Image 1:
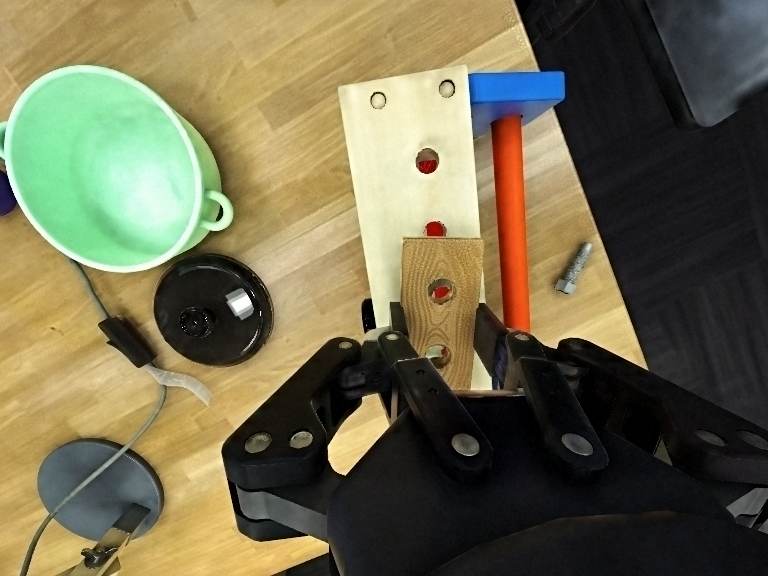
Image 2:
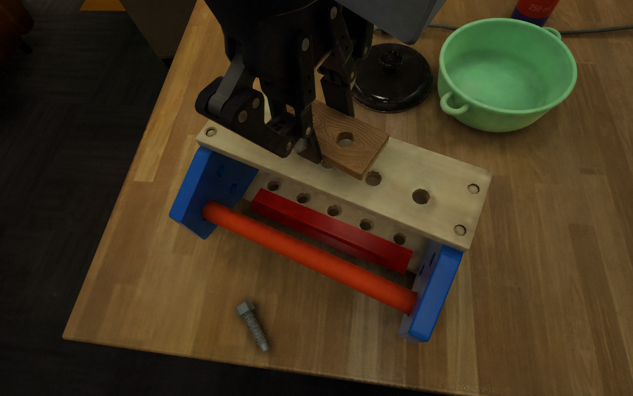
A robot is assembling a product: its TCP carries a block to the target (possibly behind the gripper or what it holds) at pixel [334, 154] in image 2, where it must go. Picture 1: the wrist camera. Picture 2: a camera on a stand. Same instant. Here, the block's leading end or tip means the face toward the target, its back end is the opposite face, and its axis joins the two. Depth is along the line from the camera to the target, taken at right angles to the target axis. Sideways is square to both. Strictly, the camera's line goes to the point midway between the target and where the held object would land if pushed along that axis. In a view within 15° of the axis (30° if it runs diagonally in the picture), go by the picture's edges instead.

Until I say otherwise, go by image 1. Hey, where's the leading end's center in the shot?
[435, 317]
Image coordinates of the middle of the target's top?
[428, 297]
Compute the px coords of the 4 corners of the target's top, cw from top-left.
[336, 85], [468, 62], [498, 460], [399, 471]
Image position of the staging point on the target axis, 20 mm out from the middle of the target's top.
[432, 307]
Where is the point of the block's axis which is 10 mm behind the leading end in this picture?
[438, 324]
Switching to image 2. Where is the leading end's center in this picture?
[326, 136]
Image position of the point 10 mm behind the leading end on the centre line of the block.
[325, 129]
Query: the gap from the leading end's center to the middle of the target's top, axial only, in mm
23.1 mm
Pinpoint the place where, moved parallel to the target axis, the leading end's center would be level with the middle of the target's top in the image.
[328, 152]
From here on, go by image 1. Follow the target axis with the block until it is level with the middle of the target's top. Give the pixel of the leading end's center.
[429, 306]
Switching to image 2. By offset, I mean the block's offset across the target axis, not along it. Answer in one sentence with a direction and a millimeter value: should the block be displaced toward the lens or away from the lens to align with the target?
It should be displaced 2.3 mm toward the lens.
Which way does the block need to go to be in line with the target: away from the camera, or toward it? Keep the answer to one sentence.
It needs to go toward the camera.
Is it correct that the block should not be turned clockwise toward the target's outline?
Yes
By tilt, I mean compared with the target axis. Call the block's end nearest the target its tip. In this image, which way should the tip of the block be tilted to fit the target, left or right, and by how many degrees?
Left, 3 degrees
